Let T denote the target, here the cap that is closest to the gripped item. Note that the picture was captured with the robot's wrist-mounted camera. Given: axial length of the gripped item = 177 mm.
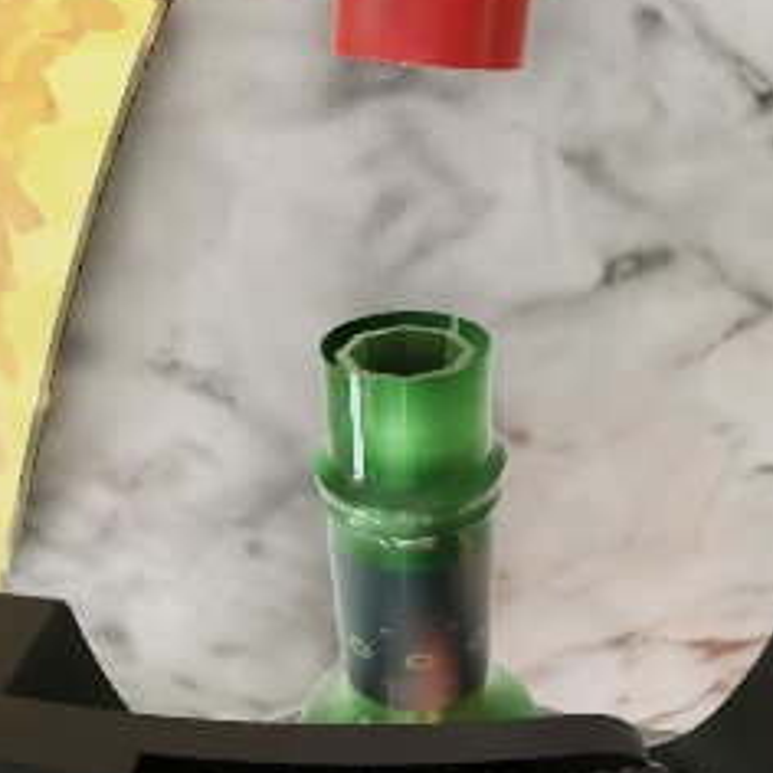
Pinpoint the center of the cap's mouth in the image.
(428, 57)

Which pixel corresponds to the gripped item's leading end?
(405, 341)

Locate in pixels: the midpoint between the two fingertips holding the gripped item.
(413, 726)

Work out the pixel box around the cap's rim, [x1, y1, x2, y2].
[335, 48, 521, 70]

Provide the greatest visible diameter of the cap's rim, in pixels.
187 px

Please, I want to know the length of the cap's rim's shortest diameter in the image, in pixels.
15 px

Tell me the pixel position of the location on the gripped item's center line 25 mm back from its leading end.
(411, 500)

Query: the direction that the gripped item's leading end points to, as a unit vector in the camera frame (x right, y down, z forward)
[-0.03, -0.92, -0.39]

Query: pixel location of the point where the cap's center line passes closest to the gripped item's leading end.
(404, 321)

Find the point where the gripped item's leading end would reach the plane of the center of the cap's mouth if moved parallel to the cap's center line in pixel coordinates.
(430, 61)

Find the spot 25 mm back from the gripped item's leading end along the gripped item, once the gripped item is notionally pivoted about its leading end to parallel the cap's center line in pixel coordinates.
(391, 493)

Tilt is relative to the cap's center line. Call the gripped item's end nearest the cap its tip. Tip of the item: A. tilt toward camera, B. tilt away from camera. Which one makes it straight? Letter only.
A

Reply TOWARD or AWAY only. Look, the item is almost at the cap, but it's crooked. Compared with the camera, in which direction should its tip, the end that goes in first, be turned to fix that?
TOWARD

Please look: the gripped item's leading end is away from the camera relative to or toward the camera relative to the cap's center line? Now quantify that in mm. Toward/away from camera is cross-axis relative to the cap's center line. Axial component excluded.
Hard to tell from this view: somewhere between 14 mm toward and 7 mm away. I'd look again from closer, or from another side.
